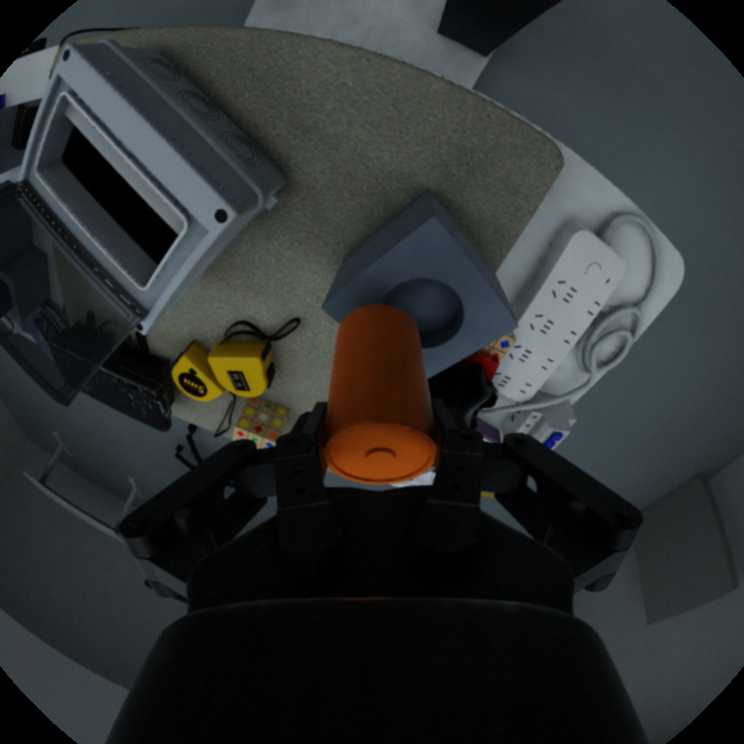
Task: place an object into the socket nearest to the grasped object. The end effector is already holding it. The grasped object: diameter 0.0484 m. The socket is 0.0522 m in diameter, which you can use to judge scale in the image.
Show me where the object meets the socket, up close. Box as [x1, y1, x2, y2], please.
[180, 180, 510, 510]
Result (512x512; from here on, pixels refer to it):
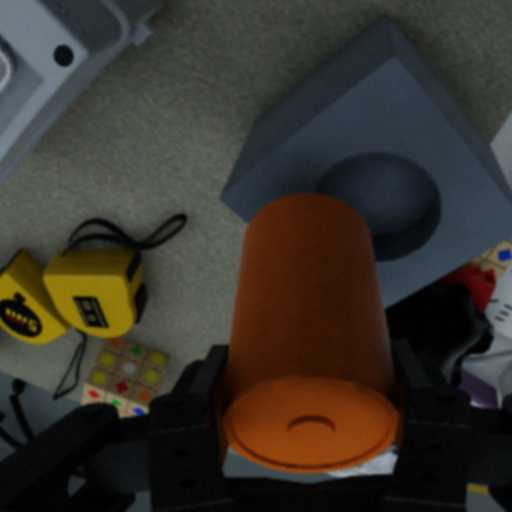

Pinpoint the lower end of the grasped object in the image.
(307, 247)

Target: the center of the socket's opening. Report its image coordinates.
(376, 211)

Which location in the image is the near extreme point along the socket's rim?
(382, 152)

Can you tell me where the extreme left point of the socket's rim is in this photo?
(310, 206)

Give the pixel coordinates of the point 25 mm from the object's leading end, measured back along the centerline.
(308, 291)

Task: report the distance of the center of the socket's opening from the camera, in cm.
20.6 cm

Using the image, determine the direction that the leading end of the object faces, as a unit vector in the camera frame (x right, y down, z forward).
[0.00, -0.68, 0.73]

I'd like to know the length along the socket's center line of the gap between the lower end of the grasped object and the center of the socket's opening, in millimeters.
20.4

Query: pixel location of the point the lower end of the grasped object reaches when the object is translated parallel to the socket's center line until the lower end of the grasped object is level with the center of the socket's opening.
(312, 217)

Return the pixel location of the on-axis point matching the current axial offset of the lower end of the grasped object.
(377, 241)

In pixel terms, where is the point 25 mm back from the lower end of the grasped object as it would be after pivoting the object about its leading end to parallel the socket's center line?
(300, 291)

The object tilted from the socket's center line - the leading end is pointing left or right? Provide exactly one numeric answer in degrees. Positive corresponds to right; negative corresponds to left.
-6

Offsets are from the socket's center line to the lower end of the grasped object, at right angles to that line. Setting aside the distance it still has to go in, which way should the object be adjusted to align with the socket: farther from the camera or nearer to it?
Nearer

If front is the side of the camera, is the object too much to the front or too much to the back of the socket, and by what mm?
Too much to the back, 5.1 mm.

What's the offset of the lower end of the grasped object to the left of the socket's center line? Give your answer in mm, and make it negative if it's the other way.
25.9

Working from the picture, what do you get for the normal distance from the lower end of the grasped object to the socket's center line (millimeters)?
26.4
